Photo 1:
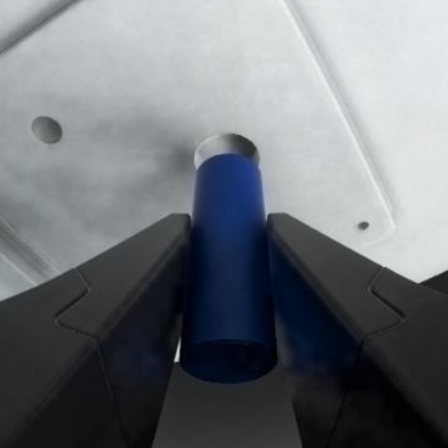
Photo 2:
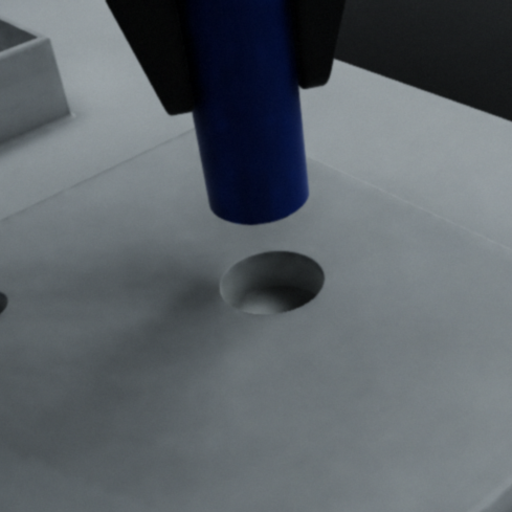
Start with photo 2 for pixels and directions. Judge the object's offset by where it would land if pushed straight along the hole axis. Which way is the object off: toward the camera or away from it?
Away from the camera, 4.3 mm.
